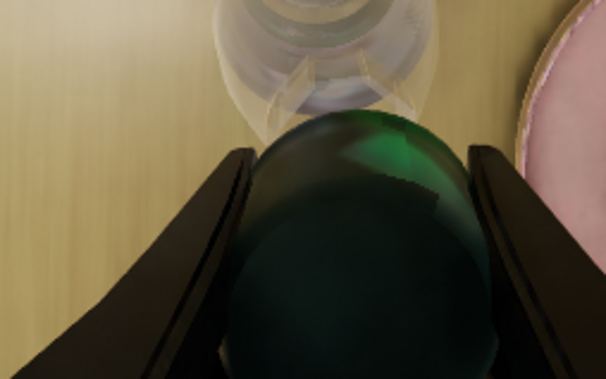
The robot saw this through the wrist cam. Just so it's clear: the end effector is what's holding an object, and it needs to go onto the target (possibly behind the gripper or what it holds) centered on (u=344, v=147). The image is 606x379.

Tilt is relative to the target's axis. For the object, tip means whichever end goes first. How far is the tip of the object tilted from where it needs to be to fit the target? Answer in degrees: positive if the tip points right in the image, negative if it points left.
+4°

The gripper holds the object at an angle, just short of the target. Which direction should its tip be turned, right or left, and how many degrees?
Left, 4 degrees
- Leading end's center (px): (357, 231)
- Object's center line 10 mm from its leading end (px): (359, 277)
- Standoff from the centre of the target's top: 24.7 mm
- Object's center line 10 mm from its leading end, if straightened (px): (364, 279)
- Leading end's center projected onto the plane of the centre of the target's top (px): (345, 147)
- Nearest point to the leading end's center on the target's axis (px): (357, 231)
